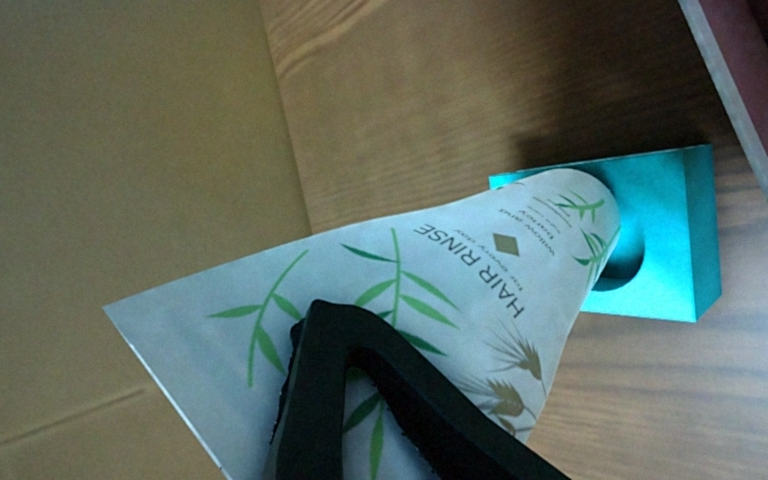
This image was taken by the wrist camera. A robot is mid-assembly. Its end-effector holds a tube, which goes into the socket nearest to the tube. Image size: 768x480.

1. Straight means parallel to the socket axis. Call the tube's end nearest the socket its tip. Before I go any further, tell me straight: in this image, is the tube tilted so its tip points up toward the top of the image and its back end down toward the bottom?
Yes

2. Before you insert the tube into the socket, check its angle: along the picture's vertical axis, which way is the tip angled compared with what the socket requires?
Up

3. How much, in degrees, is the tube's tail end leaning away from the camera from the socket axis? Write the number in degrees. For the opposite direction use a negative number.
-9.1

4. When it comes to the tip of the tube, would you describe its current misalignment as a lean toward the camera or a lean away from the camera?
Away

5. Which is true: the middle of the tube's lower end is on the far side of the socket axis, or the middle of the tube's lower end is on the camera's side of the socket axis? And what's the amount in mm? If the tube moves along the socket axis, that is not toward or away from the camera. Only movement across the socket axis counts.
far side, 2.7 mm

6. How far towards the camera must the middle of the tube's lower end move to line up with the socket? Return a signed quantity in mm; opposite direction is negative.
+2.7
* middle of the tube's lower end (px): x=563, y=221
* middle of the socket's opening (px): x=586, y=239
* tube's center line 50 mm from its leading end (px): x=525, y=249
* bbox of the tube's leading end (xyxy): [513, 168, 621, 271]
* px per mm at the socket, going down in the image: 2.2
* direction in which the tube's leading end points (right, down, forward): [0.59, -0.24, 0.77]
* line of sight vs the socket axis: 27.2°
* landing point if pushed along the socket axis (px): x=571, y=218
